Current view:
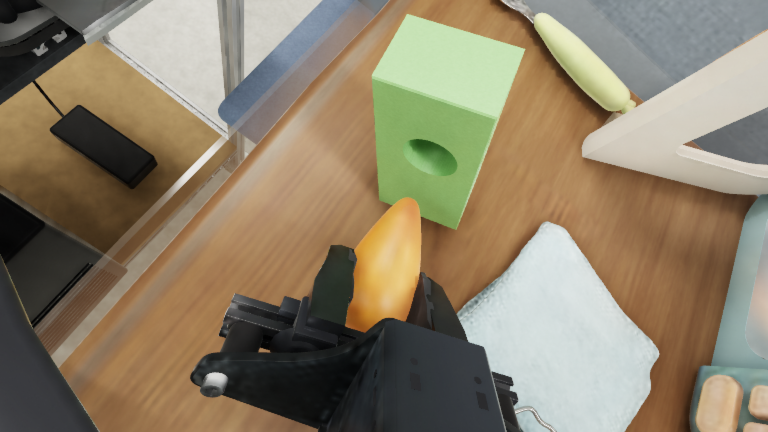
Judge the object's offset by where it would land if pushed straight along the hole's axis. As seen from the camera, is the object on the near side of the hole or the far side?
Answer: far
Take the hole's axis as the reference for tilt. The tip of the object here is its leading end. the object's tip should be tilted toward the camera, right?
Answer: no
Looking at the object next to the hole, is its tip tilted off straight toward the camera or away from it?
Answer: Its tip is tilted off toward the camera.
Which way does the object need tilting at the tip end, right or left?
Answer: Right
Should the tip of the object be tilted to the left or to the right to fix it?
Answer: The tip should be tilted to the right.
